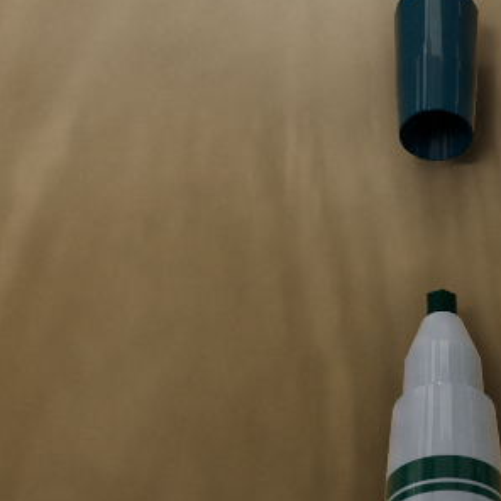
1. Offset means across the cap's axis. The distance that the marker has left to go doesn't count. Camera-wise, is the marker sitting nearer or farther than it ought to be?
farther
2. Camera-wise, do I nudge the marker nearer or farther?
nearer
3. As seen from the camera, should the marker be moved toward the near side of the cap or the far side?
near
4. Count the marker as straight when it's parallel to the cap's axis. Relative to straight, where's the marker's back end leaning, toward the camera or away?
It's leaning toward the camera.
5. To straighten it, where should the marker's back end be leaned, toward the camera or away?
It should be leaned away from the camera.
